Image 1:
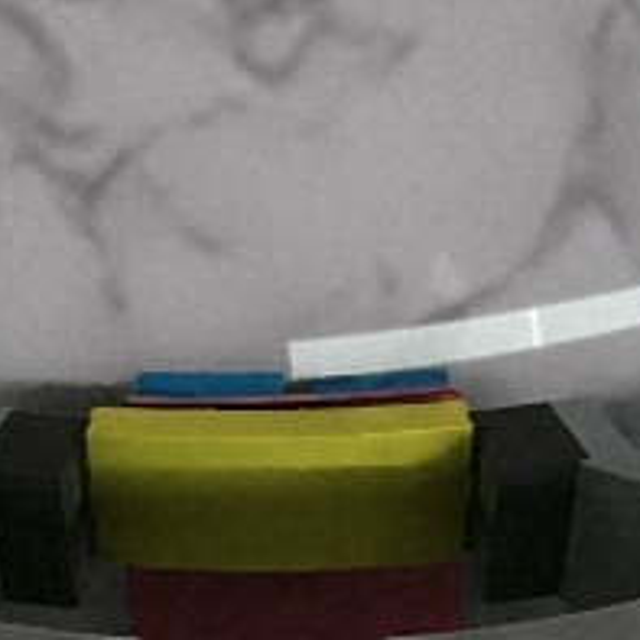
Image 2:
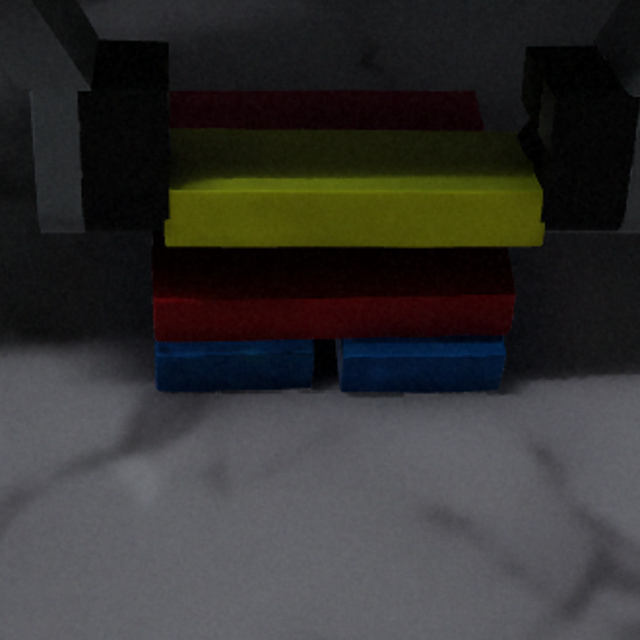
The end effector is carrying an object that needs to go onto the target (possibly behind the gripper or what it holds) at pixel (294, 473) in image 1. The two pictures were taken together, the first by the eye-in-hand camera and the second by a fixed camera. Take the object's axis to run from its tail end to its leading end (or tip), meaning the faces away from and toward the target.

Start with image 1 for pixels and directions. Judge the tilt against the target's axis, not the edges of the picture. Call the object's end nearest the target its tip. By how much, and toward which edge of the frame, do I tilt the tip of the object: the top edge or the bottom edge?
20° toward the bottom edge
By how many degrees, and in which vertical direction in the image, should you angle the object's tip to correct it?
20° down
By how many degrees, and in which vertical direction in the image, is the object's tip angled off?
20° up
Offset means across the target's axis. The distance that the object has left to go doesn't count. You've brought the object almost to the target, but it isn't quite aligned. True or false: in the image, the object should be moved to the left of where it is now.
False
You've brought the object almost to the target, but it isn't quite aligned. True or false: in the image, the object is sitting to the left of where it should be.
True
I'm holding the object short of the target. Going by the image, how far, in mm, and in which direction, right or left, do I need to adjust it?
1.7 mm, right
